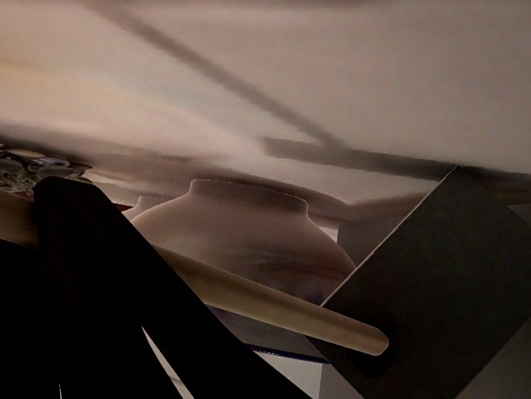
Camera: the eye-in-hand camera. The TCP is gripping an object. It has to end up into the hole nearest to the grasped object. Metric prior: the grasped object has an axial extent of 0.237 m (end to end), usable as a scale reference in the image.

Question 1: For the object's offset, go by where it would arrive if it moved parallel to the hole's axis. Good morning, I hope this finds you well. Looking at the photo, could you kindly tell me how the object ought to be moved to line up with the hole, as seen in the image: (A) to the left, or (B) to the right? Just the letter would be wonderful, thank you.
A

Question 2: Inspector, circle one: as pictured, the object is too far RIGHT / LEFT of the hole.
Right

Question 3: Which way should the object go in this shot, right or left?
It should go left.

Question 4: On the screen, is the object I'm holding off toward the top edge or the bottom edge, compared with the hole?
top

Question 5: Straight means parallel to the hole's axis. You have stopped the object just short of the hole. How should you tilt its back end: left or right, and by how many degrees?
Right, 25°

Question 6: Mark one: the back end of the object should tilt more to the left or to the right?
right

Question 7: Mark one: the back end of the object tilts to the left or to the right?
left

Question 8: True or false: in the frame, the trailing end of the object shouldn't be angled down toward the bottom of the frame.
False

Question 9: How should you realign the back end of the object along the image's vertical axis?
Tilt it down

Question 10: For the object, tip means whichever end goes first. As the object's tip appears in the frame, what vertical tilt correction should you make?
Tip tilted up
